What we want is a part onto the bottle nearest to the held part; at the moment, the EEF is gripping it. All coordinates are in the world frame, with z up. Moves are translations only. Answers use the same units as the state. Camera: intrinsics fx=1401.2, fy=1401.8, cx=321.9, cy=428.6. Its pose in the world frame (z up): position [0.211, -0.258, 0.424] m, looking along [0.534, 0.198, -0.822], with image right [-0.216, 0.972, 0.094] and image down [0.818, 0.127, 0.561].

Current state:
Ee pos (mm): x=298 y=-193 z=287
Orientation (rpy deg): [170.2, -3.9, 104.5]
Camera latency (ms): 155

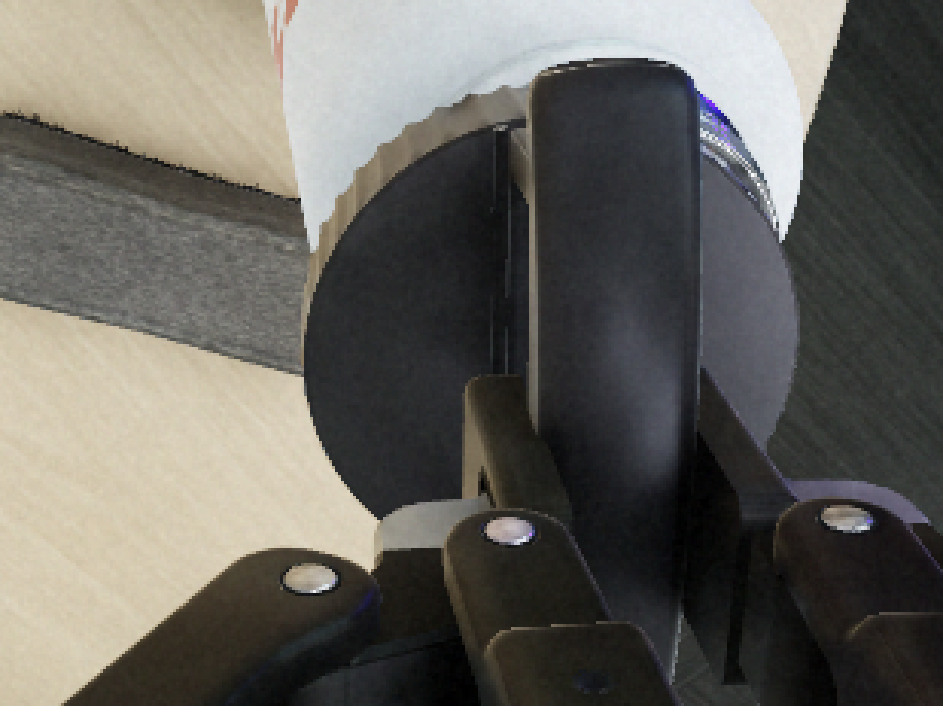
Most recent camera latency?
155 ms
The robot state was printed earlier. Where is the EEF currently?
x=298 y=-193 z=287
